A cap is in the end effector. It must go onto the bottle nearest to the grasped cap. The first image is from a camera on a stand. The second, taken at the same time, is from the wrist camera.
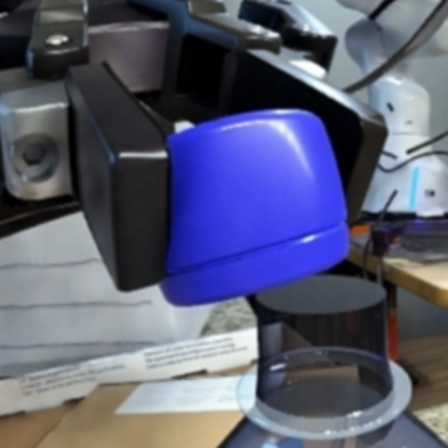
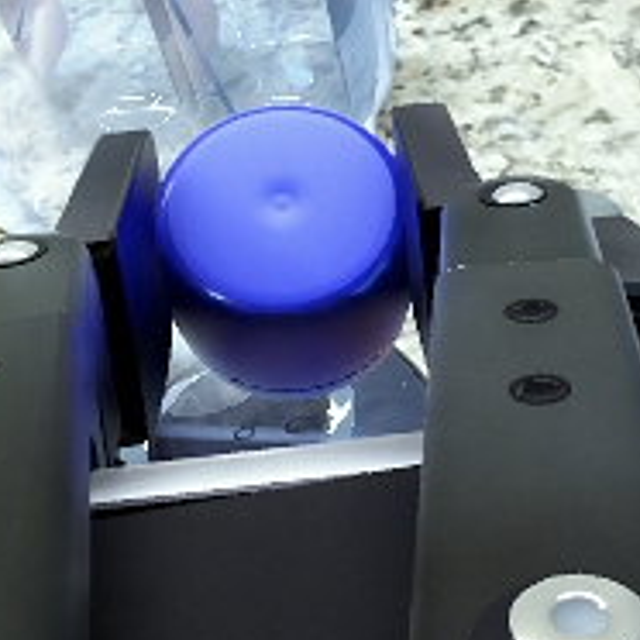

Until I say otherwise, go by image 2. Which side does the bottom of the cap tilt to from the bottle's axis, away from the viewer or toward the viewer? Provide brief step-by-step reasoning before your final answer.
If it were straight, the cap would be seen about 39° from end-on
It's seen about 27° from end-on
Its tail end leans 39 - 27 = 12° toward the viewer, so its bottom points away from the viewer
Final answer: Away

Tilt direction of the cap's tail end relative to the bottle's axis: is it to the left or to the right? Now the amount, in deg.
Right, 4°
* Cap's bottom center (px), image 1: (257, 275)
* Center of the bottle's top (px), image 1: (321, 291)
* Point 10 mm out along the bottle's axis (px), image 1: (320, 234)
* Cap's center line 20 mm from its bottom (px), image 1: (227, 147)
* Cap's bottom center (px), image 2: (293, 293)
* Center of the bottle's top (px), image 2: (204, 337)
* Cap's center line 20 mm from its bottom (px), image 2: (282, 210)
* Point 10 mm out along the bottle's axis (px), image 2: (184, 290)
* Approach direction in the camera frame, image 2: [0.17, 0.70, 0.70]
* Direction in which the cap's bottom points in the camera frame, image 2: [0.03, 0.57, 0.82]
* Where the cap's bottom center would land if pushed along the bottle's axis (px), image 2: (301, 318)
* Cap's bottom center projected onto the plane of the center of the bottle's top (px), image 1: (259, 308)

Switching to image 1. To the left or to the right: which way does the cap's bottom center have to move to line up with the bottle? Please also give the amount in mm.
Right, 10.3 mm
